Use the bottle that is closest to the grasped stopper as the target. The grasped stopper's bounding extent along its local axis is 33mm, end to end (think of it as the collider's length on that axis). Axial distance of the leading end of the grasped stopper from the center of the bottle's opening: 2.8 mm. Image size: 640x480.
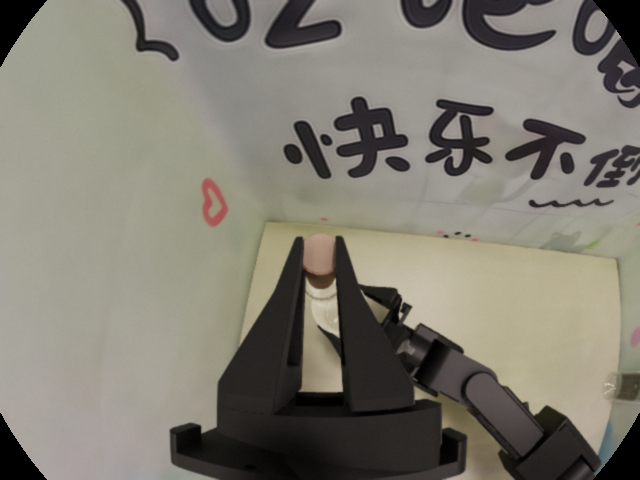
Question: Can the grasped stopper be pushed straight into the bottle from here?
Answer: No. Tilt the grasped stopper's tail end 8° left and 9° down in the image, pivoting on its bottom. Then slide it straight in.

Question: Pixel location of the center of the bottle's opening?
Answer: [321, 278]

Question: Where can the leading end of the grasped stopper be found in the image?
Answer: [321, 276]

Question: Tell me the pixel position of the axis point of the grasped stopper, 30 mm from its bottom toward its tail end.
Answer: [320, 255]

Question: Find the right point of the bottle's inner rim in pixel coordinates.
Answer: [339, 277]

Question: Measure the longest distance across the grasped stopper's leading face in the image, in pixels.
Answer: 28 px

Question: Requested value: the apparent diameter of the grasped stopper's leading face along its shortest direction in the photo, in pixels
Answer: 26 px

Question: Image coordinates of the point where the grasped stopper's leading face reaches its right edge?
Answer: [335, 276]

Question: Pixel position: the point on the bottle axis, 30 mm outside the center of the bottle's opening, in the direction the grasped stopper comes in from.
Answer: [314, 266]

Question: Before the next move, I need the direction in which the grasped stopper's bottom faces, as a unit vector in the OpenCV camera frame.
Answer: [0.01, 0.49, 0.87]

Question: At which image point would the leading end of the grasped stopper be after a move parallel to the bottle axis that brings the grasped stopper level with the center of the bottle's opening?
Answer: [321, 277]

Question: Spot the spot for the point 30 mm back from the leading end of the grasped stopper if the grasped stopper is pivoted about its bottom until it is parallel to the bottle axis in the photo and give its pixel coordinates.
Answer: [312, 263]
